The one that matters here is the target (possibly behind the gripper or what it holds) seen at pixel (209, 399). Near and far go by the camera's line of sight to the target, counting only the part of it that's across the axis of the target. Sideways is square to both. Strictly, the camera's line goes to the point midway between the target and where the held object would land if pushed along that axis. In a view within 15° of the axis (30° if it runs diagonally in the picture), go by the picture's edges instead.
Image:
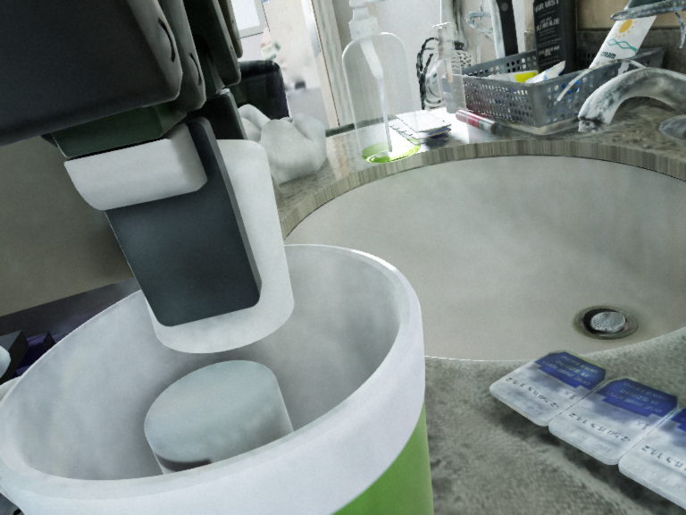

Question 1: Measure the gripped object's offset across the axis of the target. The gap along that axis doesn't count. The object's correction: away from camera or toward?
Toward the camera.
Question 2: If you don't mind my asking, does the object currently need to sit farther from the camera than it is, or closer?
closer
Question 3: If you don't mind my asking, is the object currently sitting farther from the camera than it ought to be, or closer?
farther
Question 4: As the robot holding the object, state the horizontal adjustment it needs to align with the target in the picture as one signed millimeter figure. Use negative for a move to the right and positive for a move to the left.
+10.9 mm
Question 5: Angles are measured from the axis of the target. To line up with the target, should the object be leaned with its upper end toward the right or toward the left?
Its upper end should be leaned toward the left.
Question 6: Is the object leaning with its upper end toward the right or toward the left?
Its upper end is leaning toward the right.
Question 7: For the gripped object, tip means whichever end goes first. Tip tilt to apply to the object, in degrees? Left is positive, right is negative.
-6°
